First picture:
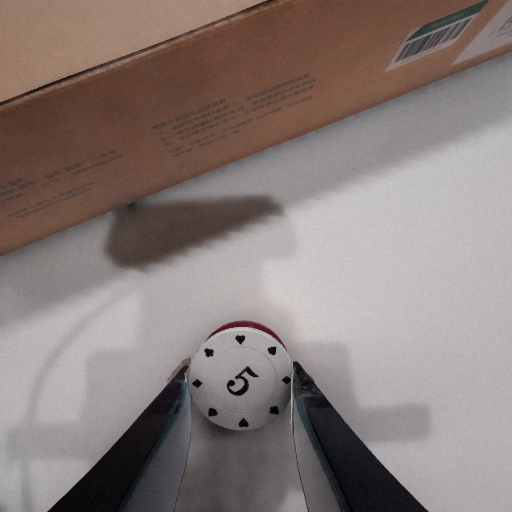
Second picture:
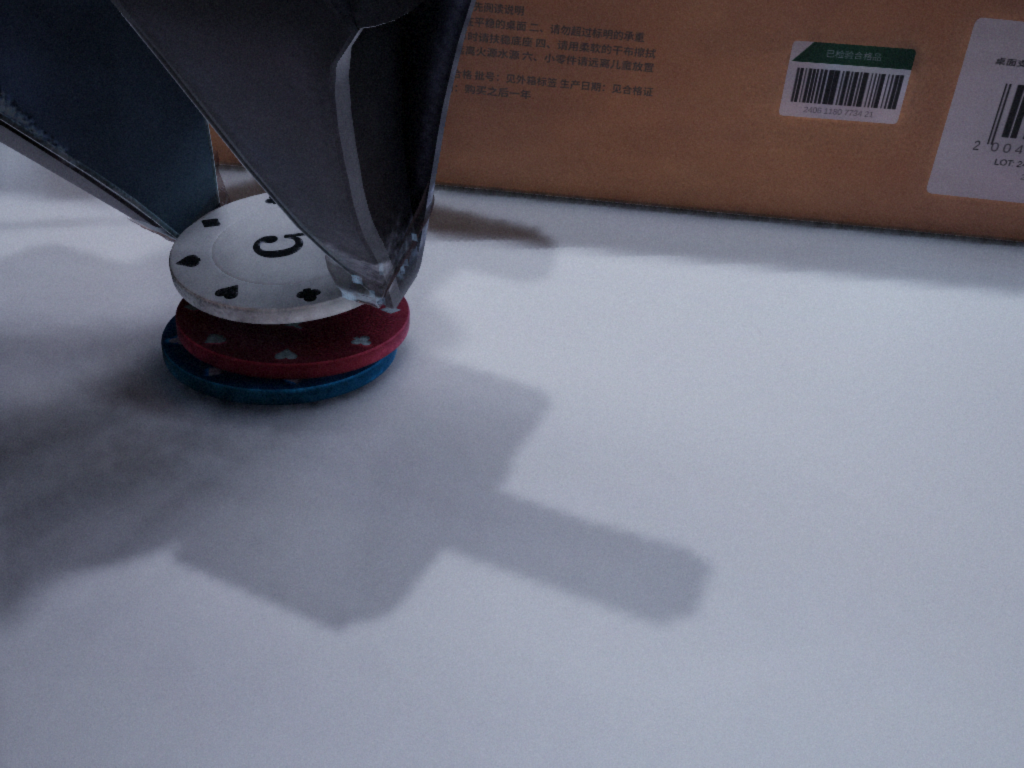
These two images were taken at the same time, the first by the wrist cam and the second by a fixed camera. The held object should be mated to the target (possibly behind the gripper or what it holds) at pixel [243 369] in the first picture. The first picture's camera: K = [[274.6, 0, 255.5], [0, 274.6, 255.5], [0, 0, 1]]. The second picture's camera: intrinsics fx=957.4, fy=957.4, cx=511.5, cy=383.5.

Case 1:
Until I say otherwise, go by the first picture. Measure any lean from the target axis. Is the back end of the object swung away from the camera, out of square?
Yes
